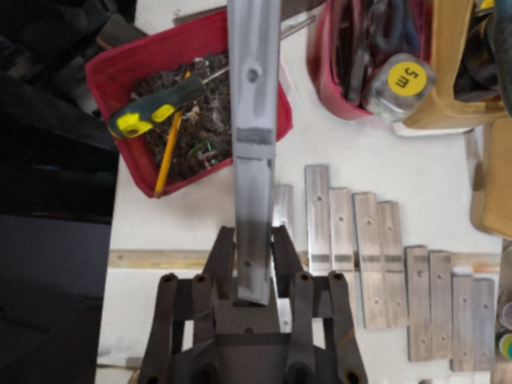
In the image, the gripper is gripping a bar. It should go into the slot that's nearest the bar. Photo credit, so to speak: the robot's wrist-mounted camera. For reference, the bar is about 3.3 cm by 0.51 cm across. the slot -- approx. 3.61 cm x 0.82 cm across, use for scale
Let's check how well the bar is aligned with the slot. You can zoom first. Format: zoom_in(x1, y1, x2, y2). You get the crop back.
zoom_in(180, 170, 320, 310)
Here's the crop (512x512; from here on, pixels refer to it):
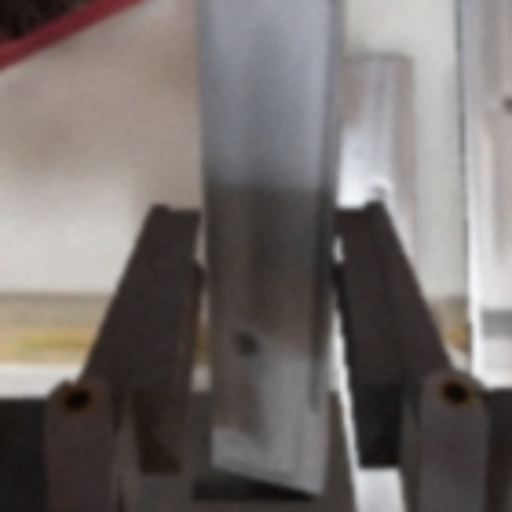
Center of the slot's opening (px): [252, 489]
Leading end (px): [268, 473]
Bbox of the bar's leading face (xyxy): [211, 451, 325, 496]
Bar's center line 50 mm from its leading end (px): [268, 336]
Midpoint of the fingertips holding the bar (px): [268, 244]
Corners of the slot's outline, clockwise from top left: [192, 477], [312, 476], [314, 501], [190, 502]
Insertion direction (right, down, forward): [-0.03, 0.91, 0.40]
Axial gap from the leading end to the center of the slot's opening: 9.6 mm
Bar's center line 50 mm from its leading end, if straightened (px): [273, 340]
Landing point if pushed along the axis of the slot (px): [267, 496]
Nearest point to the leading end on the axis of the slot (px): [253, 466]
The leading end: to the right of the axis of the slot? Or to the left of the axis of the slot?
Right
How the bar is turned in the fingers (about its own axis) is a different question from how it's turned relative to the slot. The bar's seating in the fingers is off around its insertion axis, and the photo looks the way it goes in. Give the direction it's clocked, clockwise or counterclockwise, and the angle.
clockwise, 17°
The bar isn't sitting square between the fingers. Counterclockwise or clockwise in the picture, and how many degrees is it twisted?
Clockwise, 17°
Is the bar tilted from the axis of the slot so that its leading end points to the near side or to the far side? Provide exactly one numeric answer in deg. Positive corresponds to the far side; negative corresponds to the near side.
-1
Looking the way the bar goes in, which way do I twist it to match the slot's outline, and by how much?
Counterclockwise, 18°
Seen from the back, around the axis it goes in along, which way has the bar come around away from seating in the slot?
Clockwise
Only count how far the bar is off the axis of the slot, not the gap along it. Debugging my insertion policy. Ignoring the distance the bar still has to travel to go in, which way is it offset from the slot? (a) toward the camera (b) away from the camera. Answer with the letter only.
a
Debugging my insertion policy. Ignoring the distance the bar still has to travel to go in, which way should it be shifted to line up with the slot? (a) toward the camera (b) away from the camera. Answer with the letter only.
b
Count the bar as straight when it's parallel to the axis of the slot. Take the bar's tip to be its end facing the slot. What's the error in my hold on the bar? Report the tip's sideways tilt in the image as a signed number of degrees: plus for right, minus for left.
2°
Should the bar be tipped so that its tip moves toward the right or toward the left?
Its tip should move toward the left.
